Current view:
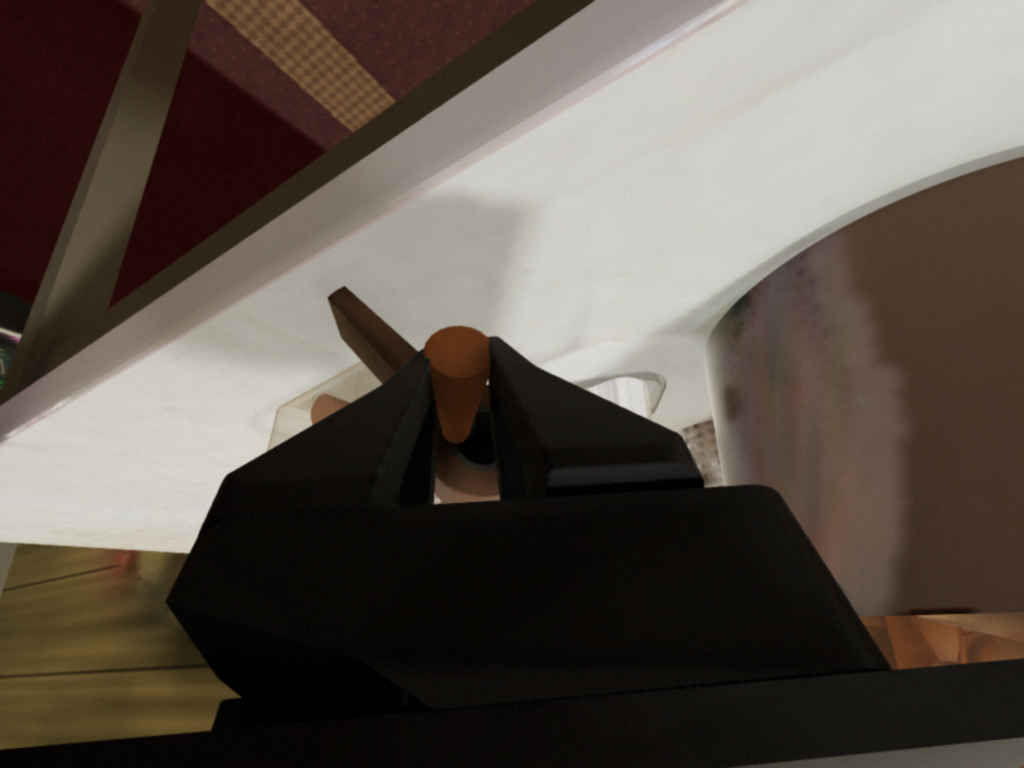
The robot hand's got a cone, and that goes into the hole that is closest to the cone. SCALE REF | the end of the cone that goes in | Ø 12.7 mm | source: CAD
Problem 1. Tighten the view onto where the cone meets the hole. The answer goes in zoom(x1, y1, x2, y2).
zoom(360, 330, 570, 540)
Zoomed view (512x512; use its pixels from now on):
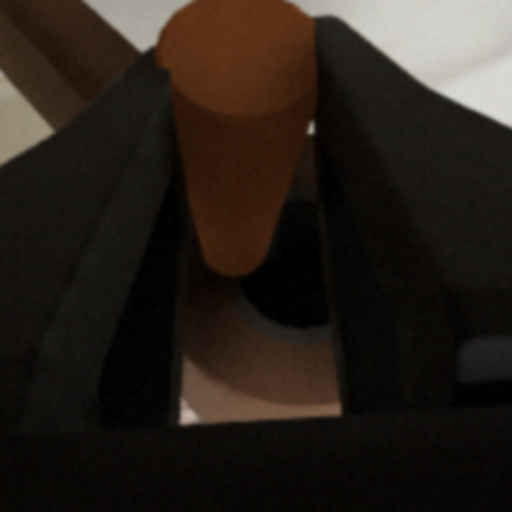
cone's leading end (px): (234, 254)
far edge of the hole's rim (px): (311, 200)
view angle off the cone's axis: 30 degrees
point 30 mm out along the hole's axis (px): (324, 167)
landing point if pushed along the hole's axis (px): (233, 257)
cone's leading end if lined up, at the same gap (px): (304, 259)
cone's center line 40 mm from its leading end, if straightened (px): (243, 113)

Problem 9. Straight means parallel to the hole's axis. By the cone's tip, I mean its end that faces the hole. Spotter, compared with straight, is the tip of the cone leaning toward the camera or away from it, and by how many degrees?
Toward the camera, 10°

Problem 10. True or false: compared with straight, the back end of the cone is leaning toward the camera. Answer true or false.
false
